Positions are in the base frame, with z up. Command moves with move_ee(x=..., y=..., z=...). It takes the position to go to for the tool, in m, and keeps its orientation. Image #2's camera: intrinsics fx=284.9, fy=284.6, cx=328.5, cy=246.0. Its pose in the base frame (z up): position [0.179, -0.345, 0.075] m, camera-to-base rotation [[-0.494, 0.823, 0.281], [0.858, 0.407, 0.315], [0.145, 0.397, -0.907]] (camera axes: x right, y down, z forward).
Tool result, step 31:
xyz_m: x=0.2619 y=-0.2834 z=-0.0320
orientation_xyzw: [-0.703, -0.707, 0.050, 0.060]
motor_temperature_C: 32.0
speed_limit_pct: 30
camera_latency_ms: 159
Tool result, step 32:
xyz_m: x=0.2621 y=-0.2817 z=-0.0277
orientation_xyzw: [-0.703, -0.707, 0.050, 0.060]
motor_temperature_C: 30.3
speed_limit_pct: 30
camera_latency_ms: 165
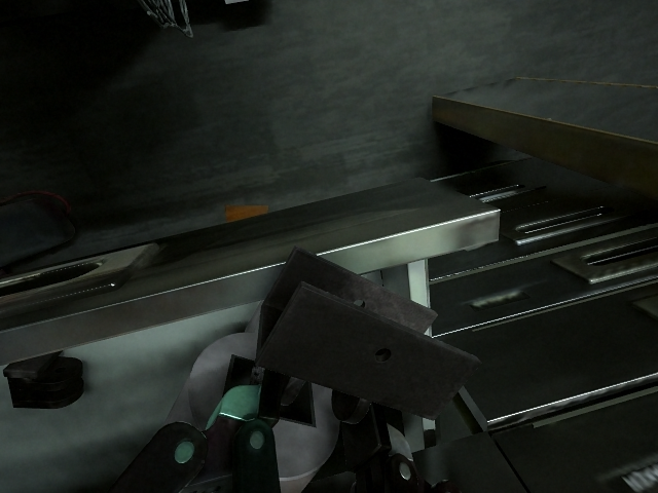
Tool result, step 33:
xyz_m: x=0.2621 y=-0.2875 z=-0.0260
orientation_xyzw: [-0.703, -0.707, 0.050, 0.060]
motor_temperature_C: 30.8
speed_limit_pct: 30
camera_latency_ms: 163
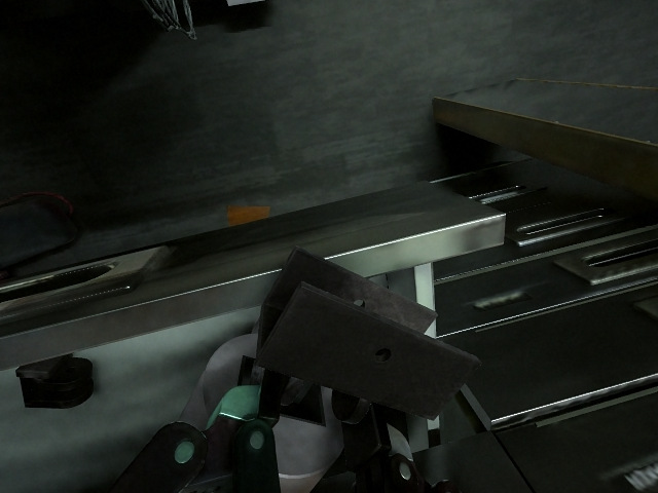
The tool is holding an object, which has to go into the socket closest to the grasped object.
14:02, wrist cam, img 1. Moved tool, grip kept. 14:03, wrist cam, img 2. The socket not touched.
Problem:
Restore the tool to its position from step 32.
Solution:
move_ee(x=0.2621, y=-0.2817, z=-0.0277)
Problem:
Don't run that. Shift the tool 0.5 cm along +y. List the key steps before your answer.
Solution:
Now at x=0.2621 y=-0.2875 z=-0.0260
Move by x=0.0000 y=0.0050 z=0.0000
x: 0.2621 + 0.0000 = 0.2621
y: -0.2875 + 0.0050 = -0.2825
z: -0.0260 + 0.0000 = -0.0260
Answer: move_ee(x=0.2621, y=-0.2825, z=-0.0260)
